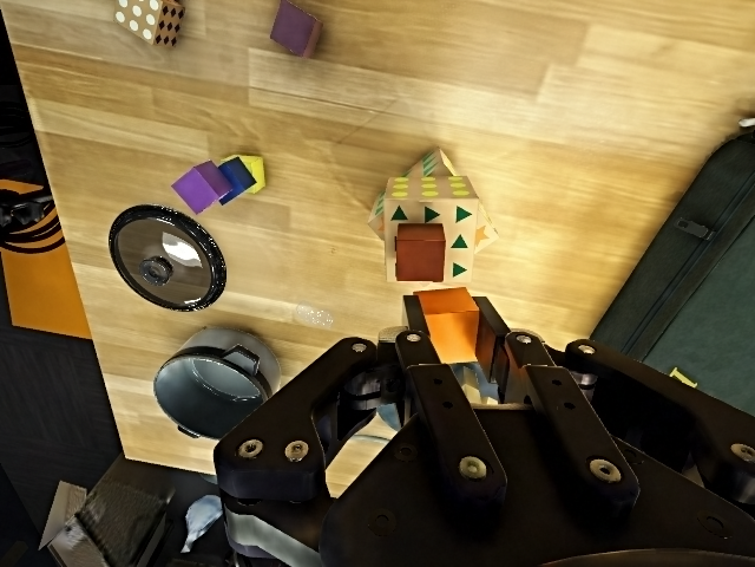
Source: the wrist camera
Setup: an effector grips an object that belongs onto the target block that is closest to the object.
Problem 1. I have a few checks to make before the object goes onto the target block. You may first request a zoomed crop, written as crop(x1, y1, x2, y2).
crop(360, 190, 540, 370)
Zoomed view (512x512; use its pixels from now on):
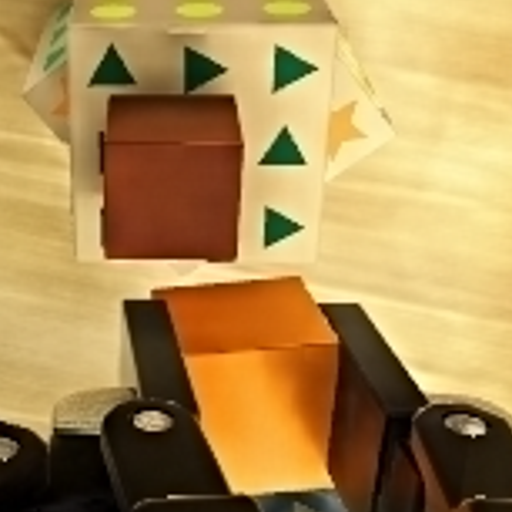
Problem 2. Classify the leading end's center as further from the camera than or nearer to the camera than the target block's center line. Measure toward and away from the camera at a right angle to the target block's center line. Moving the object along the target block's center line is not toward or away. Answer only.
Further
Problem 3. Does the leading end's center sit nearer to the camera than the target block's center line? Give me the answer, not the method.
No
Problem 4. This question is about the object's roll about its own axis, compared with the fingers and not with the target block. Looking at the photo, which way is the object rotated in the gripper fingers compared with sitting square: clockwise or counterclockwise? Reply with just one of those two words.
counterclockwise
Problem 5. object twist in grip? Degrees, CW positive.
-6.3°
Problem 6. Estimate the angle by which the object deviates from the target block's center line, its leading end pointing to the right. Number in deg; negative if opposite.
-6.4
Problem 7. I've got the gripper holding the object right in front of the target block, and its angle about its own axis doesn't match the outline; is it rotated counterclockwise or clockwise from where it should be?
It's rotated 3.8° counterclockwise from where it should be.
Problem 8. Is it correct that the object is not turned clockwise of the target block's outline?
Yes
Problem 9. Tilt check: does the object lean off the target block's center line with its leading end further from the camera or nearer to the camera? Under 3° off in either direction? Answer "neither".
Further
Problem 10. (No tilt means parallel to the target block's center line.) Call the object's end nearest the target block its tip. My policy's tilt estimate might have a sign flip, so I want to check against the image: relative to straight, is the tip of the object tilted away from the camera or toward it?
The tip is tilted away from the camera.
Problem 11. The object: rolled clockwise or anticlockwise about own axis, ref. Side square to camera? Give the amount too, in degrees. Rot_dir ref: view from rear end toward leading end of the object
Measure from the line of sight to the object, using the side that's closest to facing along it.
Clockwise, 16.1°
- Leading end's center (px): (228, 348)
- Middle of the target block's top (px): (171, 203)
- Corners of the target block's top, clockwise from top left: (102, 141), (245, 142), (237, 263), (103, 261)
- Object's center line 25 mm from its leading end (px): (255, 422)
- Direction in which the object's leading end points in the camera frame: [-0.01, -0.38, 0.93]
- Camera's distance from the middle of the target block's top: 19.9 cm
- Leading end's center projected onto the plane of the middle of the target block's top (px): (220, 276)
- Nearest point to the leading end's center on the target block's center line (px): (173, 269)
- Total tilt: 9.1°
